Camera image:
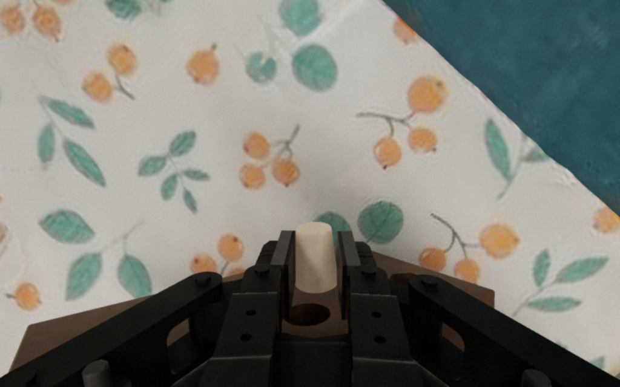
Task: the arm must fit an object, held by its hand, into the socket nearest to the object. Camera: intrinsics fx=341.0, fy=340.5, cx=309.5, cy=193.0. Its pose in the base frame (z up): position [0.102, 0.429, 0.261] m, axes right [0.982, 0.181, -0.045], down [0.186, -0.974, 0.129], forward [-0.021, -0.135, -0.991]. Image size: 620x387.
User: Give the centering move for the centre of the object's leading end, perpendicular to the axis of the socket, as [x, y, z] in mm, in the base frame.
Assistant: [-5.1, -1.2, 0.3]
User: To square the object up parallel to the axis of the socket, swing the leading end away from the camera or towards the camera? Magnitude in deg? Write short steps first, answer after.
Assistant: If it were straight, the object would be seen about 68° from end-on
It's seen about 61° from end-on
Its rear end leans 68 - 61 = 7° towards the camera, so its leading end points away from the camera
=> towards, 7°
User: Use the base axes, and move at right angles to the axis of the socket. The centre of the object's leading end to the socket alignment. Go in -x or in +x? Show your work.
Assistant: Move right ≈ -5.2 mm, along [0.97, 0.23, -0.06]
Move away from the camera ≈ 0.1 mm, along [-0.06, -0.02, -1.00]
x: -5.2 × 0.97 + 0.1 × -0.06 = -5.0 mm
=> -x
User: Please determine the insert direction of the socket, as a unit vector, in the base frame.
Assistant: [0.23, -0.97, 0.00]
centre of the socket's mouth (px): [306, 313]
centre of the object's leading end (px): [316, 282]
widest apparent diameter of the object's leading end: 44 px
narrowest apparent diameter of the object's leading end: 22 px
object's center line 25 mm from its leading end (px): [313, 231]
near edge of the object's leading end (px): [317, 293]
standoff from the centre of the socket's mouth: 15.3 mm
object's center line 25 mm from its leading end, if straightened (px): [313, 229]
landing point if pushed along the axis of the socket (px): [318, 313]
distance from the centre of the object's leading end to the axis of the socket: 5.2 mm
